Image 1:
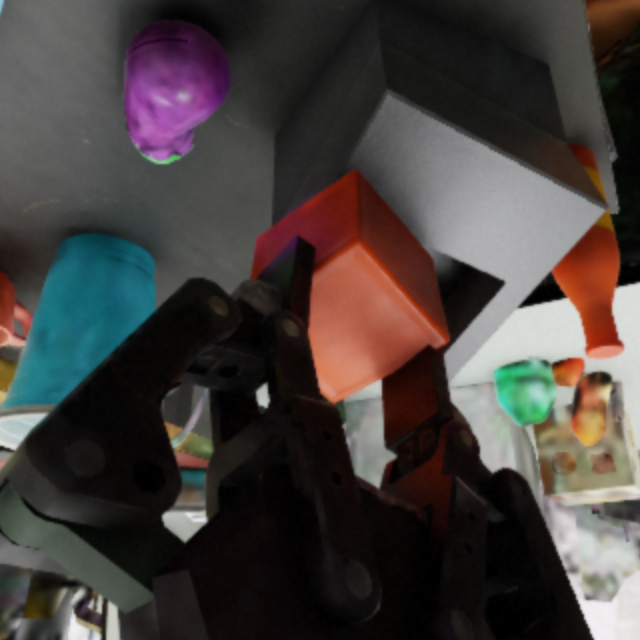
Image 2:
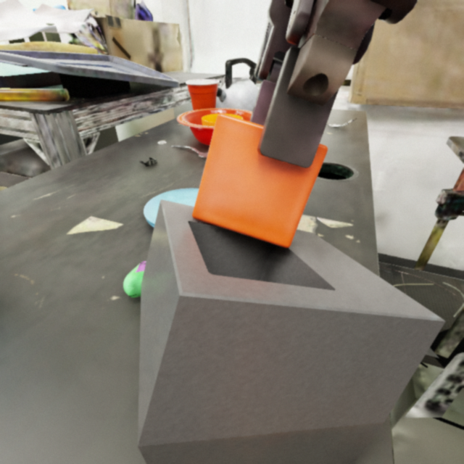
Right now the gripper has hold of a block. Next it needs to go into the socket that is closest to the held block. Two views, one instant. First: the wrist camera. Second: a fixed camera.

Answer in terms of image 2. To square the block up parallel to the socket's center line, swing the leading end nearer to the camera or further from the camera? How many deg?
Further, 1 deg

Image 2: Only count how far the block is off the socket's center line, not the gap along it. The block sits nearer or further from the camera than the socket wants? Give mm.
Further, 37.5 mm.

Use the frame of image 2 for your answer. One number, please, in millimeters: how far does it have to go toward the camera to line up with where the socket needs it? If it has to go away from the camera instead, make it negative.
+37.5 mm

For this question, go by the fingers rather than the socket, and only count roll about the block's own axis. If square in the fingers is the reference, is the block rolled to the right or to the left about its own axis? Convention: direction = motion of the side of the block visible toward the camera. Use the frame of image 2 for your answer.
Left

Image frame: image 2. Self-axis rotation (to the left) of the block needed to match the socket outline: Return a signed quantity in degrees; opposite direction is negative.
-24

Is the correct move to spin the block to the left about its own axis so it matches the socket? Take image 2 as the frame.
No

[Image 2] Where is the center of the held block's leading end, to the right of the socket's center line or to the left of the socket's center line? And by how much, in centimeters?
Left, 0.80 cm

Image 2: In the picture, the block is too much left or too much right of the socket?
Too much left
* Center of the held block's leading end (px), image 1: (345, 248)
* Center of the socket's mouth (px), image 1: (419, 302)
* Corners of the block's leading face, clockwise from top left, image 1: (253, 237), (356, 164), (434, 258), (335, 317)
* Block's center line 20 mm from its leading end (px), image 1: (344, 281)
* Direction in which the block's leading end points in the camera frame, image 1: [0.02, -0.63, 0.78]
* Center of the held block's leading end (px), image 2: (243, 222)
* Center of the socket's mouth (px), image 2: (252, 251)
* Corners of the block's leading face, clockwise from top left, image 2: (190, 218), (210, 203), (282, 226), (289, 250)
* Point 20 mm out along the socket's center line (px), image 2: (269, 203)
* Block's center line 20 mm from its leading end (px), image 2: (255, 185)
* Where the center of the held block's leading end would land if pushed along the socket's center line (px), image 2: (243, 224)
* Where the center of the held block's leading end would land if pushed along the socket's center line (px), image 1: (345, 247)
